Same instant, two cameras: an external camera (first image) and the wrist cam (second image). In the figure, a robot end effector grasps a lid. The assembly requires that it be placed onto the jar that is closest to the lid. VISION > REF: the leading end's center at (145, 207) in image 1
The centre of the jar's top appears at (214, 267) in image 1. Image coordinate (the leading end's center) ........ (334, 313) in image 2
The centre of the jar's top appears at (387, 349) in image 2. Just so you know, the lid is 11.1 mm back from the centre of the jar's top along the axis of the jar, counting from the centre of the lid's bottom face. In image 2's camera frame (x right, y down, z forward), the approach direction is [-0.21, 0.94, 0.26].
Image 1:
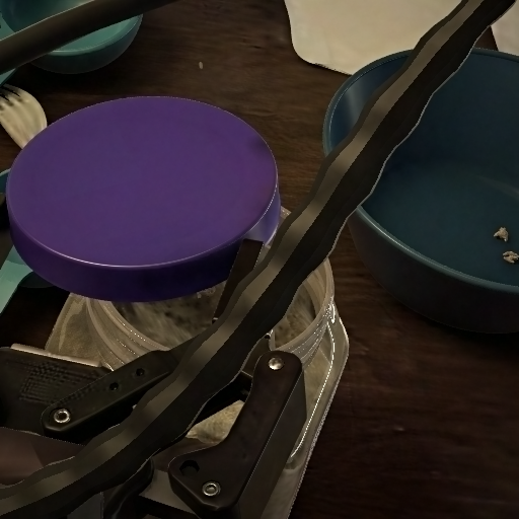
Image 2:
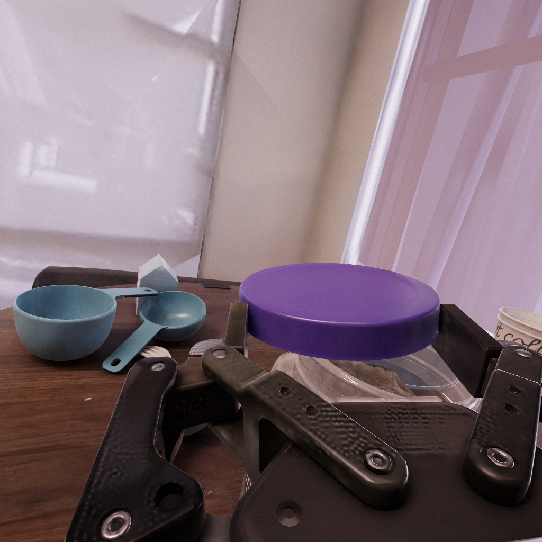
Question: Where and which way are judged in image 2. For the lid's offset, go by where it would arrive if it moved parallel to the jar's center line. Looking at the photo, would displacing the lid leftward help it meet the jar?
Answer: No

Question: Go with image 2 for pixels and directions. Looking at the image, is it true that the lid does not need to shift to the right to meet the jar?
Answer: No

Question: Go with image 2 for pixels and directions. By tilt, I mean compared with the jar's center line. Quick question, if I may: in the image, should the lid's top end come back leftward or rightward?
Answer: It should come back 11° rightward.

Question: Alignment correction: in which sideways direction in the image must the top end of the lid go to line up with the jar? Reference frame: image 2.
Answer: Right

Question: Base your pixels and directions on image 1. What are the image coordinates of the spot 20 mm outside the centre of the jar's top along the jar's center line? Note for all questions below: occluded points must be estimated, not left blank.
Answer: (223, 227)

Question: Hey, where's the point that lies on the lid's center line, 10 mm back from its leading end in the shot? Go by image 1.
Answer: (142, 185)

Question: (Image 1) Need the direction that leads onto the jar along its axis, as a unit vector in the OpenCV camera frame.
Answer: [-0.17, 0.68, 0.71]

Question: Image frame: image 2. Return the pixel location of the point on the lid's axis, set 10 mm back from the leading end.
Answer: (335, 293)

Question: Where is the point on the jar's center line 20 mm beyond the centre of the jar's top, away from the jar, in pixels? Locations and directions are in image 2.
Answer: (400, 312)

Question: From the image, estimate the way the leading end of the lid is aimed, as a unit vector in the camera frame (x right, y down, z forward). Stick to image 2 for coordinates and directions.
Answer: [-0.01, 0.97, 0.26]

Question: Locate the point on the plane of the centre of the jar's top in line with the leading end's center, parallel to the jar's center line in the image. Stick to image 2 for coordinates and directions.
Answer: (328, 333)

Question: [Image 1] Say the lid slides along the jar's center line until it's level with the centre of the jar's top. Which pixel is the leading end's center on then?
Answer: (141, 230)

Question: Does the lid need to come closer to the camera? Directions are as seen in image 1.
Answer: Yes.

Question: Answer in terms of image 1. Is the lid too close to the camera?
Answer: No.
